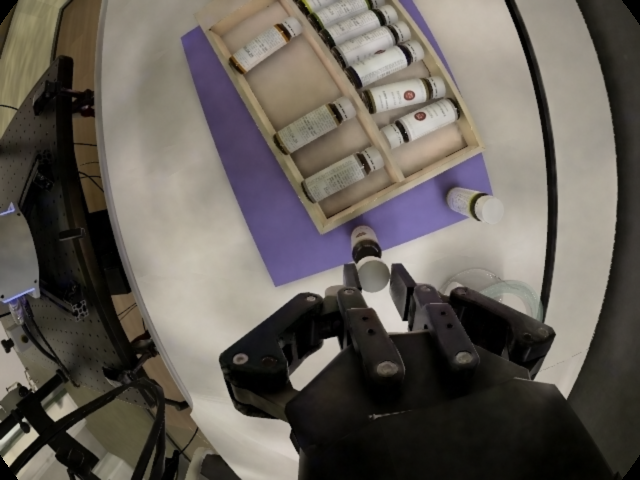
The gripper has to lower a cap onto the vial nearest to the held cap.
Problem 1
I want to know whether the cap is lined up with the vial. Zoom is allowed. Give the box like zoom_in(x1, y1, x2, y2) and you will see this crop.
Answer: zoom_in(320, 210, 420, 310)
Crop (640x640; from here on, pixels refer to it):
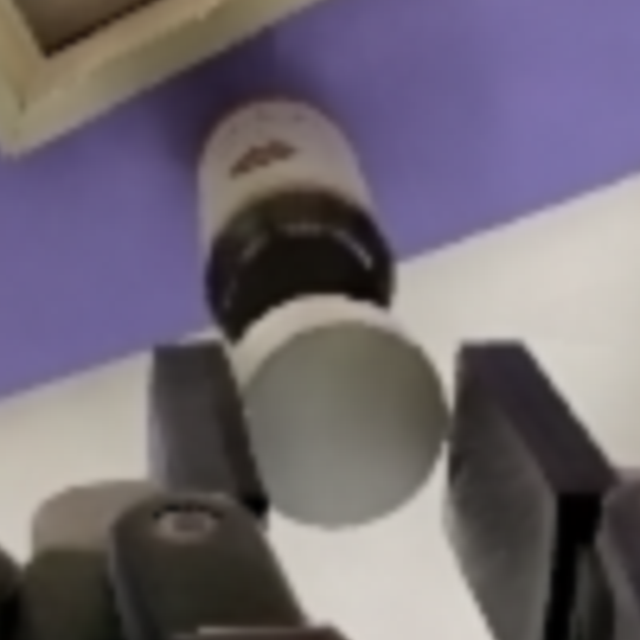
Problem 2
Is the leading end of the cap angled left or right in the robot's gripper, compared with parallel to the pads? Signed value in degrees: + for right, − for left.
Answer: +1
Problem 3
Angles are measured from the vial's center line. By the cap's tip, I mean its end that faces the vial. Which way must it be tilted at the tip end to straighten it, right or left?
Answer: right
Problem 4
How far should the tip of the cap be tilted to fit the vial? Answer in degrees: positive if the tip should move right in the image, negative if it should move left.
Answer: +6°
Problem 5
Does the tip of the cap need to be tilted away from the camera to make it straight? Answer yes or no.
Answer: no
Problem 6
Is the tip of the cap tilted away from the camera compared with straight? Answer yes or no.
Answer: yes
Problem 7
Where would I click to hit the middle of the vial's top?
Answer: (306, 307)
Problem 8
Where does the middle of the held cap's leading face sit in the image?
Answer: (321, 391)
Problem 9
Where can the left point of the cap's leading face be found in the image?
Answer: (224, 414)
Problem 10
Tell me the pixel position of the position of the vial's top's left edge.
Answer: (230, 323)
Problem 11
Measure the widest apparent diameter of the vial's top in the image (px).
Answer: 153 px
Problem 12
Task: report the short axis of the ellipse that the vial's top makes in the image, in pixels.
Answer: 143 px
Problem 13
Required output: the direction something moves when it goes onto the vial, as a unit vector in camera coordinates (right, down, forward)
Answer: [0.10, -0.26, 0.96]
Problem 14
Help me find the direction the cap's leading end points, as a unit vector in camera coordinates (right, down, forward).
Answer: [0.03, -0.14, 0.99]
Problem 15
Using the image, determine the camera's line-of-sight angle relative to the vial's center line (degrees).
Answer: 19 degrees
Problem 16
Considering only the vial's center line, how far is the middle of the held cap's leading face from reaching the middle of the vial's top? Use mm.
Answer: 27.5 mm
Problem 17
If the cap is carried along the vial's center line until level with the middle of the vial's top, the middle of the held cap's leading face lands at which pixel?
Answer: (303, 306)
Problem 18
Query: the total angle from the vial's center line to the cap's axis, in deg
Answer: 8 degrees
